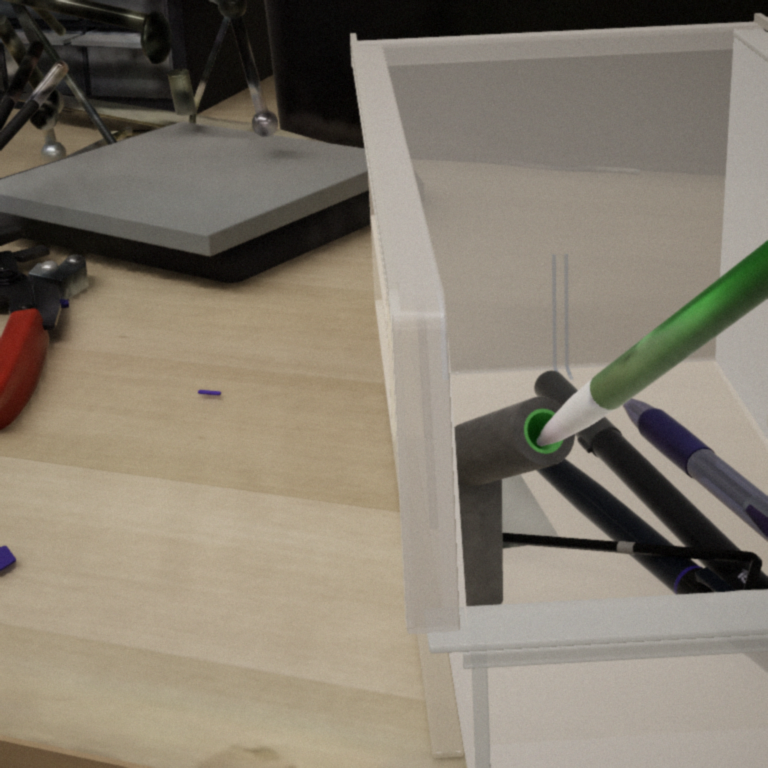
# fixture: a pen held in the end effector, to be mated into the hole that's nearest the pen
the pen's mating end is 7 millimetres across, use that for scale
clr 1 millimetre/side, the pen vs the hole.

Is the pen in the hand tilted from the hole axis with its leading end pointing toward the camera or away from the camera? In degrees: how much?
Toward, 5°
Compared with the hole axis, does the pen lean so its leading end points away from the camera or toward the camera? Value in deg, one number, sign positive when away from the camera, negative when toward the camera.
-5
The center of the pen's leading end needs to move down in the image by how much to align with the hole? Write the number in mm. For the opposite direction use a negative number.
-2.4
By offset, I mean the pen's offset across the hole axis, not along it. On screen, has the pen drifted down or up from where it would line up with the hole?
Down
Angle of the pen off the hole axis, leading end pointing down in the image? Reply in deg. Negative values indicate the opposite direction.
12
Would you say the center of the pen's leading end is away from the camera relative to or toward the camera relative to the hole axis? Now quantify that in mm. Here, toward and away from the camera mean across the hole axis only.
Toward, 3.8 mm
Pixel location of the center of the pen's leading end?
(538, 443)
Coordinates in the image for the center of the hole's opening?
(544, 431)
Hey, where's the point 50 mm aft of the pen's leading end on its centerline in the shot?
(650, 358)
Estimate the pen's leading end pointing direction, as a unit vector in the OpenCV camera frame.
[-0.38, 0.38, 0.84]
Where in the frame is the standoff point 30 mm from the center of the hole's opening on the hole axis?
(608, 411)
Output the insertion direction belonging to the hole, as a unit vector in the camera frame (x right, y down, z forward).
[-0.37, 0.17, 0.91]
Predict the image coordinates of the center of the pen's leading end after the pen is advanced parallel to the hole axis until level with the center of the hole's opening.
(533, 444)
